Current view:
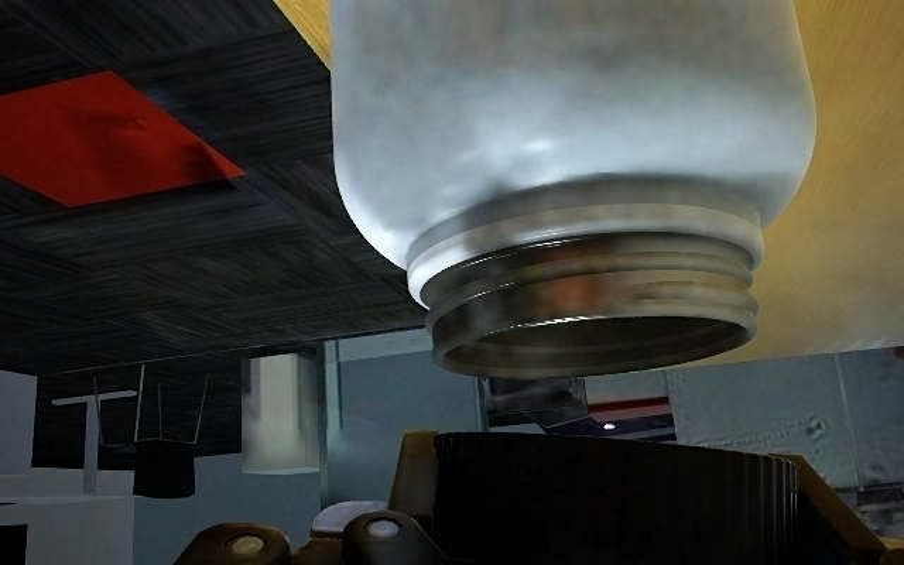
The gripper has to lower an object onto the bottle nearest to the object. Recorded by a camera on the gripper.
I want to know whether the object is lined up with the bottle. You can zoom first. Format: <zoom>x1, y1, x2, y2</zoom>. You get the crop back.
<zoom>260, 25, 800, 565</zoom>
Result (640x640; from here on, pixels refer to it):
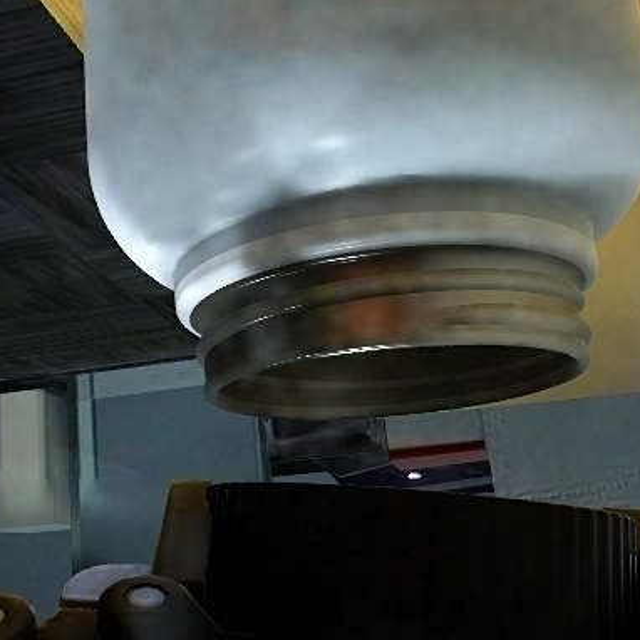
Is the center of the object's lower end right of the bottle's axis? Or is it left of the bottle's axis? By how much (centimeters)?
right, 0.11 cm
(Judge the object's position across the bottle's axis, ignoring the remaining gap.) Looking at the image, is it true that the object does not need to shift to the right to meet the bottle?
Yes
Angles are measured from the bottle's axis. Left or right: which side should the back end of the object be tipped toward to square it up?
Right
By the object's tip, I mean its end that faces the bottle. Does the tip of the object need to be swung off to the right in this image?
No.
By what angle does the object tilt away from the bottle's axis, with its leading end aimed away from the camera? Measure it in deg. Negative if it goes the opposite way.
0
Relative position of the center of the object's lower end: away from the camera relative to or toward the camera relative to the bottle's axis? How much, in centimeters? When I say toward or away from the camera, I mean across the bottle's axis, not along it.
away, 1.57 cm
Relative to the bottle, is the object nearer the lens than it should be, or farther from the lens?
Farther
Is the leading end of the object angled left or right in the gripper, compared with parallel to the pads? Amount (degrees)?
right, 1°
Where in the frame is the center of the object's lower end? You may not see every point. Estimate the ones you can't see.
(412, 502)
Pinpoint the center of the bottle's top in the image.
(392, 388)
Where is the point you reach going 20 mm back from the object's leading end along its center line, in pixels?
(407, 630)
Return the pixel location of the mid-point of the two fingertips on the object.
(392, 528)
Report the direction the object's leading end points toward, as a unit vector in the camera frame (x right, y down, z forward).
[0.09, -0.97, 0.24]
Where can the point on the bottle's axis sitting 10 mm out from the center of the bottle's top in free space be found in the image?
(399, 454)
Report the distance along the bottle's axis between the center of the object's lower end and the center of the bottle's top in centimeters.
1.64 cm
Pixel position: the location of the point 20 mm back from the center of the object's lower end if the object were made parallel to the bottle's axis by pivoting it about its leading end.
(426, 630)
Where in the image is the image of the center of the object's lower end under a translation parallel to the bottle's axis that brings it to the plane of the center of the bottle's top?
(401, 404)
